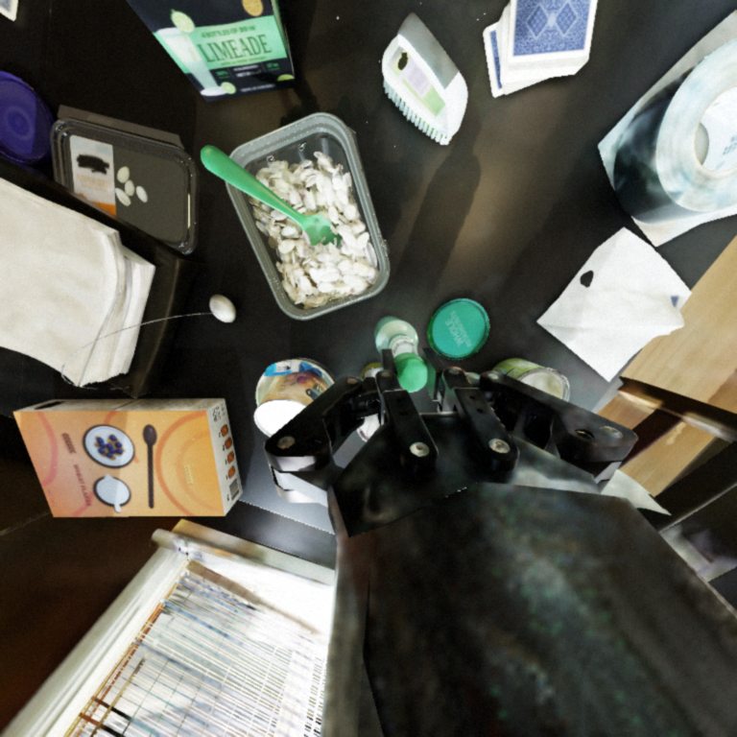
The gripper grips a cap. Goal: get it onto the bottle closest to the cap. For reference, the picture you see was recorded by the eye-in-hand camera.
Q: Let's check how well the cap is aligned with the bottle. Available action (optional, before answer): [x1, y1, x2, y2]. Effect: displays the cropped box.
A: [340, 310, 440, 410]
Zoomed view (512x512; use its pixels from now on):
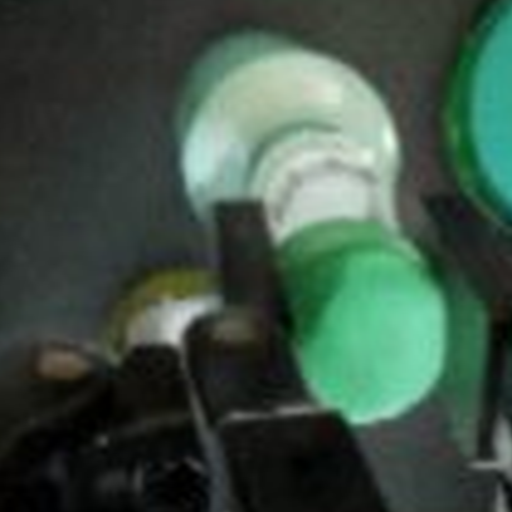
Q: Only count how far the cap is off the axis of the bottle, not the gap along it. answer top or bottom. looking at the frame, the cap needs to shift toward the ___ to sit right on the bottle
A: top
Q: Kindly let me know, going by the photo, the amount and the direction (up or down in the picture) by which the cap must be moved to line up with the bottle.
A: Up, 4.5 mm
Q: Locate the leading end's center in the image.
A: [338, 298]
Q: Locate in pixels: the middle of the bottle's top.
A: [337, 228]
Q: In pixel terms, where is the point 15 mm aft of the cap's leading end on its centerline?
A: [355, 326]
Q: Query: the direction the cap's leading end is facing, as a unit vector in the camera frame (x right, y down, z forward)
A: [0.00, -0.25, 0.97]
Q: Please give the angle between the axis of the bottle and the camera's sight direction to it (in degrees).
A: 15°
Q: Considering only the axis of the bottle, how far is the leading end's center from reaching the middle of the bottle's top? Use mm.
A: Hard to tell at this size: probably 9 to 30 mm. A closer look would help.
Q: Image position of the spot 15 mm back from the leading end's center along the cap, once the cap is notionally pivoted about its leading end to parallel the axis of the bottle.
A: [355, 328]
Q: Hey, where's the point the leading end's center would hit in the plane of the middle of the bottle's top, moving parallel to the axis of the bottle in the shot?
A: [313, 254]
